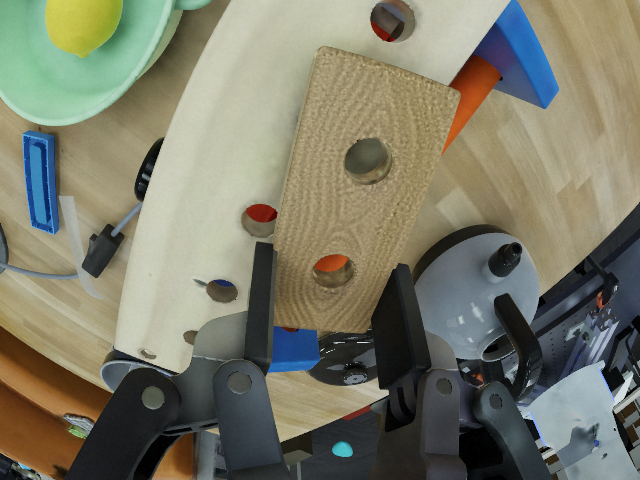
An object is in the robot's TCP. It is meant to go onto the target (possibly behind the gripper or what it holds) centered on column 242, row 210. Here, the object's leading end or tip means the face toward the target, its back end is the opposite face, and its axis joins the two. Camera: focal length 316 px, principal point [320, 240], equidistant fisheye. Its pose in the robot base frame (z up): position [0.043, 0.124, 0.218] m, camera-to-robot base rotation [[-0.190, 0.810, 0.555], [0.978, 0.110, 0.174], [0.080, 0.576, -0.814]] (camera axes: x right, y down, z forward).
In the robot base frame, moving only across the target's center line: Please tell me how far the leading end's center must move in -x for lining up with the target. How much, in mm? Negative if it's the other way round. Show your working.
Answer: Move right ≈ -33.9 mm, along [-0.14, 0.99, 0.00]
Move away from the camera ≈ 7.4 mm, along [0.99, 0.14, 0.00]
x: -33.9 × -0.14 + 7.4 × 0.99 = 12.1 mm
Answer: -12.1

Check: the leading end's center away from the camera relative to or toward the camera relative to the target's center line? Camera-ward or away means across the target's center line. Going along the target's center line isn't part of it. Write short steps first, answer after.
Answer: Leading end at [344, 207], target at [242, 210]
Gap along the axis ≈ 11.0 mm
Pushed straight on, it lands at [339, 191]
Its miss has a component of 18.8 px toward the camera
Scale that way ≈ 2.55 px/mm
Offset = 18.8 / 2.55 = 7.4 mm
Answer: toward

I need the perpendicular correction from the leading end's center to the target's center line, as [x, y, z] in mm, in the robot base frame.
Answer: [12.1, -32.5, 0.0]

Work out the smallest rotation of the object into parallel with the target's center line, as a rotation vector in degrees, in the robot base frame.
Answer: [1, 5, 0]

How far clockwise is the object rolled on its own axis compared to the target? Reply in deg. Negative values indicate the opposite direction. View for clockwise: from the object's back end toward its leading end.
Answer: -18

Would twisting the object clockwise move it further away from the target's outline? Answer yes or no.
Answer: No

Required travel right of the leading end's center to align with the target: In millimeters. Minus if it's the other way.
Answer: -33.9

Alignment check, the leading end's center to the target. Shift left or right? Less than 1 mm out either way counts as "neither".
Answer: left

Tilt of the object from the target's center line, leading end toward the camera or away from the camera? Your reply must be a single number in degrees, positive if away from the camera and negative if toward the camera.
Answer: +5

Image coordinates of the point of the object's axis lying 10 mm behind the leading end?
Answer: [350, 221]

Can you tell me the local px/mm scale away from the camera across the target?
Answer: 2.5

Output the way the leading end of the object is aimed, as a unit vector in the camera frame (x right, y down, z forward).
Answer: [-0.11, -0.51, 0.85]
